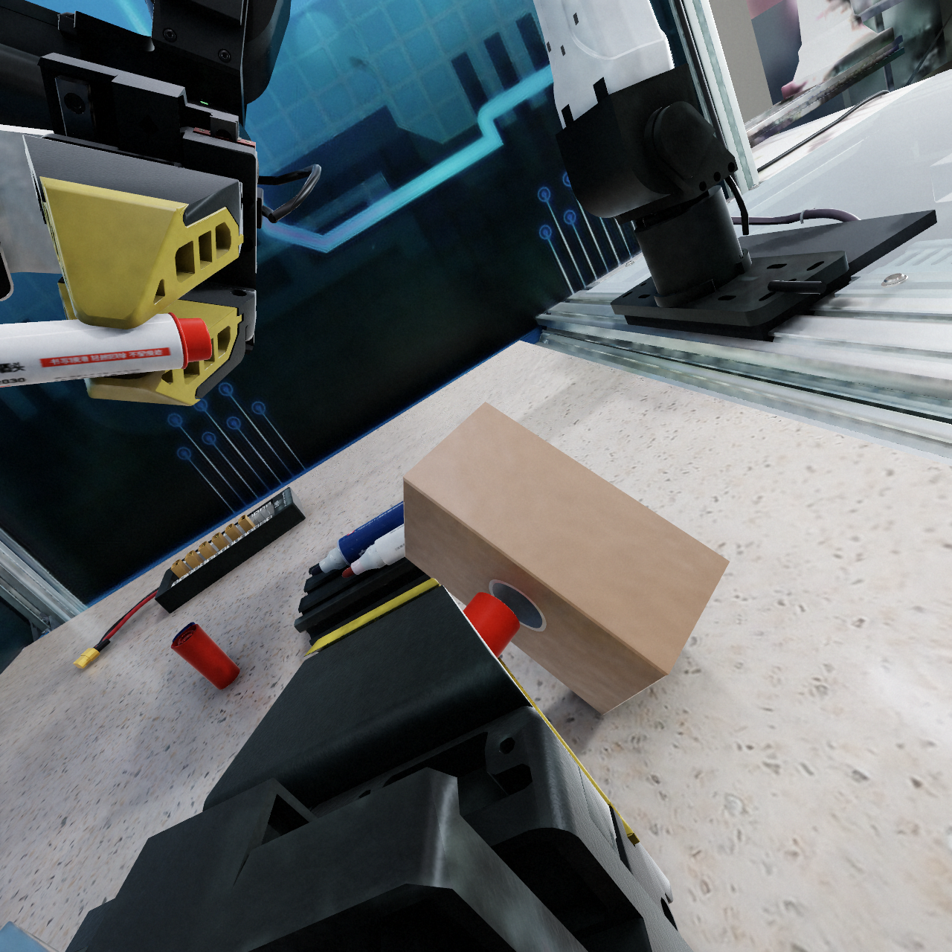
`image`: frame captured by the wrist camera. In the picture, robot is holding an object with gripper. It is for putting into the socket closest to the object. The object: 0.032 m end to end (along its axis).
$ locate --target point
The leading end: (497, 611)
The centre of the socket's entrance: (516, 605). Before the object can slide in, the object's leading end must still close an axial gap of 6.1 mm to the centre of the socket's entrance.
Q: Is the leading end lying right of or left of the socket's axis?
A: left
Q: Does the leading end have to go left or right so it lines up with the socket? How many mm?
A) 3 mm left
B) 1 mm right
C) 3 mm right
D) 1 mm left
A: C
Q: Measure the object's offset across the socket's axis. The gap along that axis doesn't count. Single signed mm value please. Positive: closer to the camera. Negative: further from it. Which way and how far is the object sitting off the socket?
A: 3
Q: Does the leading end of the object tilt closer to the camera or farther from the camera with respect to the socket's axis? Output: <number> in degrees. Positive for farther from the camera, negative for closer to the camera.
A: +1
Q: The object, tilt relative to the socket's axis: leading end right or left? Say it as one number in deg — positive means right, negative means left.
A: -1
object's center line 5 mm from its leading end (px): (487, 624)
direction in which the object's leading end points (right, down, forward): [0.60, -0.62, 0.50]
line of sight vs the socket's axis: 68°
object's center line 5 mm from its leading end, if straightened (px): (487, 624)
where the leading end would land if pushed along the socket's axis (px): (510, 595)
